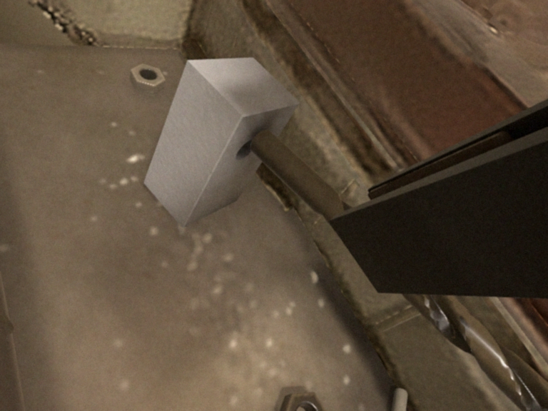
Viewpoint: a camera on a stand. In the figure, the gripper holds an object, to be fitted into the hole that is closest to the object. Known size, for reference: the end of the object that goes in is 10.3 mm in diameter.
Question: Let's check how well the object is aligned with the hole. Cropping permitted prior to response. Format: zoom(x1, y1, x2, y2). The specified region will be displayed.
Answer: zoom(230, 70, 360, 200)
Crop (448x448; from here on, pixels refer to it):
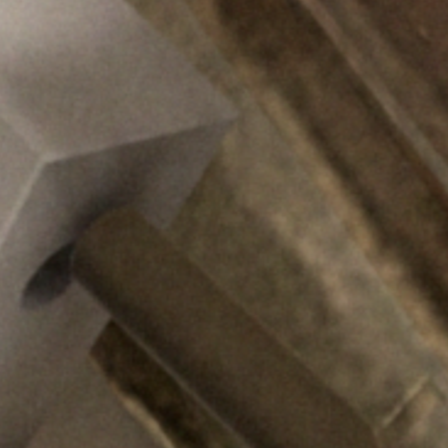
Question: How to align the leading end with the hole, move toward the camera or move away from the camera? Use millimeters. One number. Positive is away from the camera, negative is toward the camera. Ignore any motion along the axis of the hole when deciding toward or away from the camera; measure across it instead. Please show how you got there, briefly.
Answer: Leading end at (102, 241), hole at (57, 274)
Gap along the axis ≈ 1.9 mm
Pushed straight in, it lands at (90, 229)
Its miss has a component of 8.5 px toward the camera
Scale that way ≈ 3.3 px/mm
Offset = 8.5 / 3.3 = 2.6 mm
So: +2.6
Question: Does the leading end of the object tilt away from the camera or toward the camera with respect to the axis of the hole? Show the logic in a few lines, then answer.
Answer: If it were straight, the object would be seen about 70° from end-on
It's seen about 63° from end-on
Its tail end leans 70 - 63 = 7° toward the camera, so its leading end points away from the camera
So: Away
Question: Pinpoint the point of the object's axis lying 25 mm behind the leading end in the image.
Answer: (263, 393)
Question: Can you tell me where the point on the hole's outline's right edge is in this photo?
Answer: (93, 238)
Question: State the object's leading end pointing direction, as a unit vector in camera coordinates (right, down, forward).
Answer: [-0.67, -0.67, 0.32]
